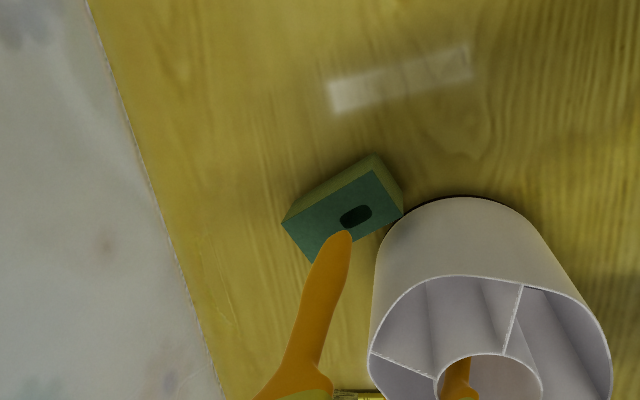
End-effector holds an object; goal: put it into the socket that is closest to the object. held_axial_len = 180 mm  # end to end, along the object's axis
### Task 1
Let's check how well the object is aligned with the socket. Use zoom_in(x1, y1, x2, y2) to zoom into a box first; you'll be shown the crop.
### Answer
zoom_in(200, 150, 380, 330)
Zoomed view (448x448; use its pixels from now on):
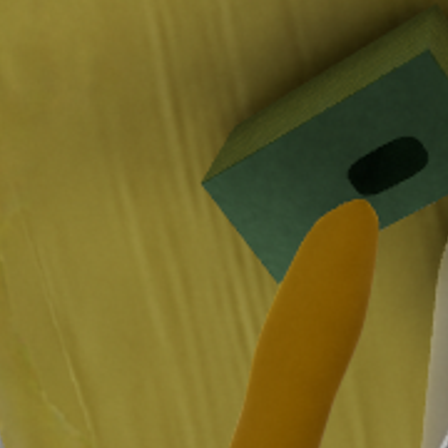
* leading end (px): (348, 212)
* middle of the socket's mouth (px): (387, 166)
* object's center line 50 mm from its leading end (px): (307, 342)
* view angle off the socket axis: 26°
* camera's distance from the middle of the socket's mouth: 26.3 cm
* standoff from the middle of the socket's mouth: 30 mm
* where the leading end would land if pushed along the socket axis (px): (363, 158)
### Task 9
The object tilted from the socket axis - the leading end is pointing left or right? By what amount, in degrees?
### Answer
right, 1°
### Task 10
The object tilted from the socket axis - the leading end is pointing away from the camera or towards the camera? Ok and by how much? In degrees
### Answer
towards, 2°
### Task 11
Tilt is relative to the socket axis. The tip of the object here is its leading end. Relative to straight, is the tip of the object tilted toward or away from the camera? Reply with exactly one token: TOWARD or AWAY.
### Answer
TOWARD
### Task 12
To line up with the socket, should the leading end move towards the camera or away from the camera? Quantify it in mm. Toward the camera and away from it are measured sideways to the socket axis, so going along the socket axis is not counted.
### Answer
0 mm
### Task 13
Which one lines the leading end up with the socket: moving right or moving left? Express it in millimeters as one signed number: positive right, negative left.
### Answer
7
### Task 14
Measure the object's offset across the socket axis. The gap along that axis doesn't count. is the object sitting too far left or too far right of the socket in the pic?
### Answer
too far left
